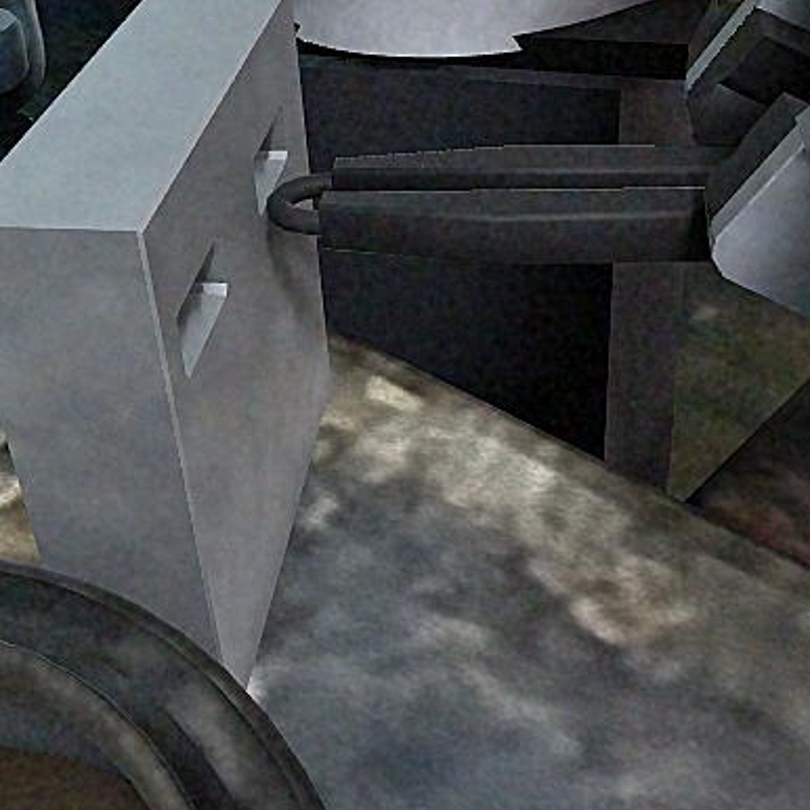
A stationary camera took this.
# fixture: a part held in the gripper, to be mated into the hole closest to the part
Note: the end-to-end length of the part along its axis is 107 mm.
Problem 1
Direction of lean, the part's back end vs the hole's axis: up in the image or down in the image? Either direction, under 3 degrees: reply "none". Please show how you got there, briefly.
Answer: Leading end at [266, 203]
50 mm back along its center line: [621, 202]
If it were straight, that would be at [621, 209]
The difference has a component of 7.0 px up in the image
At about 7.23 px/mm, that's 7.0 / 7.23 = 1.0 mm
Its back end leans asin(1.0 / 50) = 1° that way, so its leading end points down in the image
=> none
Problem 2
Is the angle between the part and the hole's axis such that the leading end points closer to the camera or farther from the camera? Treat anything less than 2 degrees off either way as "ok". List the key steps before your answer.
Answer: If it were straight, the part would be seen about 76° from end-on
It's seen about 75° from end-on
Its back end leans 76 - 75 = 1° closer to the camera, so its leading end points farther from the camera
=> ok
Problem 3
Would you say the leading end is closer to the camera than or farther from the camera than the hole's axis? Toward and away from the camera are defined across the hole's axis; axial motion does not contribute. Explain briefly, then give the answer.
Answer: Leading end at [266, 203], hole at [271, 159]
Gap along the axis ≈ 1.1 mm
Pushed straight in, it lands at [259, 202]
Its miss has a component of 11.4 px closer to the camera
Scale that way ≈ 1.54 px/mm
Offset = 11.4 / 1.54 = 7.4 mm
=> closer
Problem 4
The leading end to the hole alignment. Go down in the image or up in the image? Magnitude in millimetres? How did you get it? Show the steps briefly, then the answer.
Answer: Leading end at [266, 203], hole at [271, 159]
Gap along the axis ≈ 1.1 mm
Pushed straight in, it lands at [259, 202]
Its miss has a component of 43.6 px down in the image
Scale that way ≈ 6.22 px/mm
Offset = 43.6 / 6.22 = 7.0 mm
=> 7.0 mm up
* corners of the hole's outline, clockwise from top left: [281, 102], [287, 157], [259, 219], [252, 162]
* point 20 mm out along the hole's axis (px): [397, 159]
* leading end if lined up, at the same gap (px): [277, 159]
